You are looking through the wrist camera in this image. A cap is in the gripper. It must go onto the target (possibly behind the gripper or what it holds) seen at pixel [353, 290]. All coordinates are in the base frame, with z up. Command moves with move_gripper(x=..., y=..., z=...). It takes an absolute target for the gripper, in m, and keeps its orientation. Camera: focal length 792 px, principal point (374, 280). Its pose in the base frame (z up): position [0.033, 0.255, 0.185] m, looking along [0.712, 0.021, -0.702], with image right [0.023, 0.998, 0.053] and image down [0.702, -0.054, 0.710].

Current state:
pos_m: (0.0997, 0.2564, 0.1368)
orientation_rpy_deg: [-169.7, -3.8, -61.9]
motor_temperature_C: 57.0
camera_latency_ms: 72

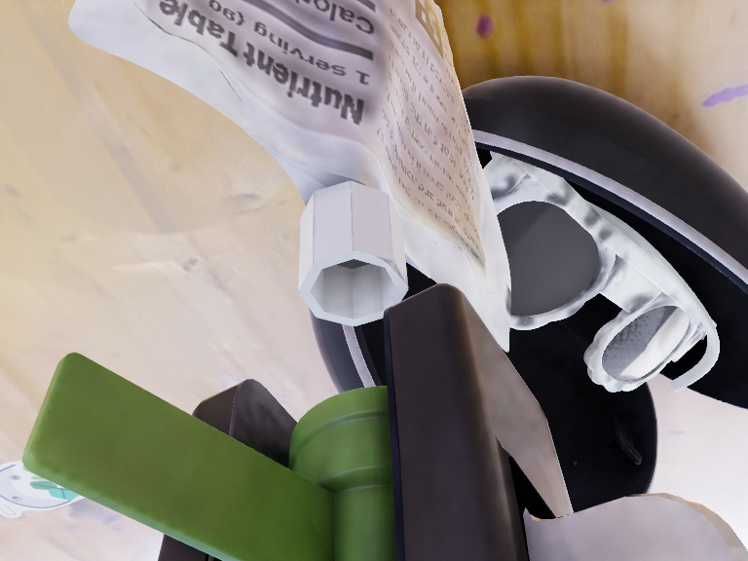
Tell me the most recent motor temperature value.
57.0 C

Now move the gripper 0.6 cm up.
move_gripper(x=0.0997, y=0.2564, z=0.1428)
